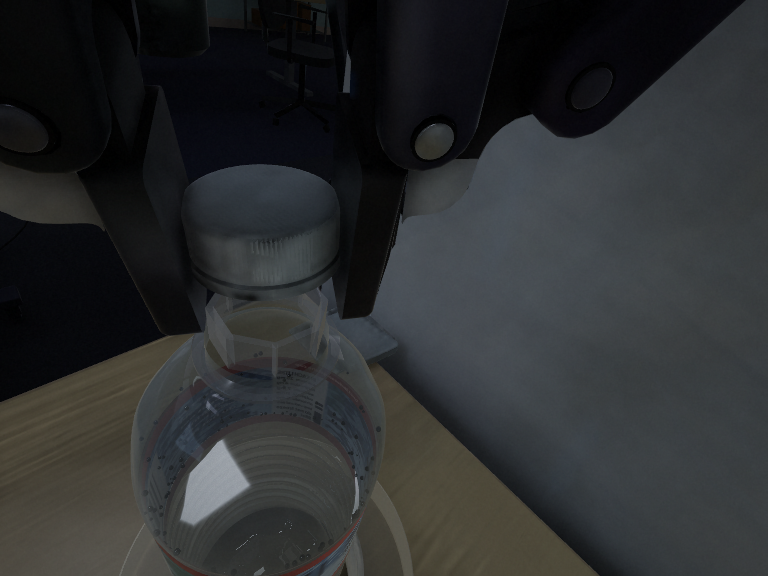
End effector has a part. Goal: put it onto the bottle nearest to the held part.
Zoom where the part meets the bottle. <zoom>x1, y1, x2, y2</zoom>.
<zoom>170, 150, 390, 370</zoom>
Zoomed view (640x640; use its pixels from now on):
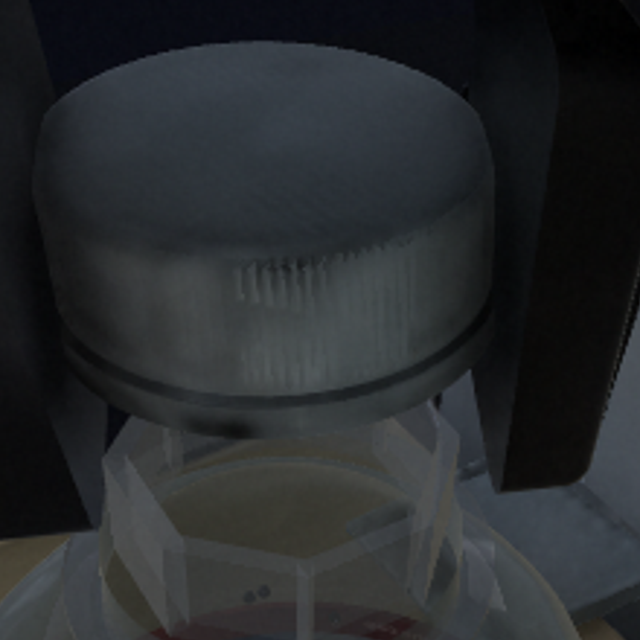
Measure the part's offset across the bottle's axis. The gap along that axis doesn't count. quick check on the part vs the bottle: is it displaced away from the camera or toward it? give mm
away from the camera, 5.4 mm
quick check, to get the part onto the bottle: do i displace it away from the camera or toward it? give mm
toward the camera, 5.4 mm
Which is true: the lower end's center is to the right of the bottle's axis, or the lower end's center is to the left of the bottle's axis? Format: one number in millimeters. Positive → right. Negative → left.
-0.4
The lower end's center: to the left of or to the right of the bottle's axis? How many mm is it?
left, 0.4 mm
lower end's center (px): (285, 297)
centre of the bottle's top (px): (290, 446)
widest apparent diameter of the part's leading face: 450 px
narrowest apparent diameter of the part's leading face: 255 px
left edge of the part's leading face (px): (52, 303)
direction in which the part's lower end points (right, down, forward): [-0.11, 0.76, 0.64]
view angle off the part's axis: 54°
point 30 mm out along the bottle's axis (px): (294, 25)
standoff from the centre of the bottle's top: 8.6 mm
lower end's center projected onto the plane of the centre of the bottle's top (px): (284, 394)
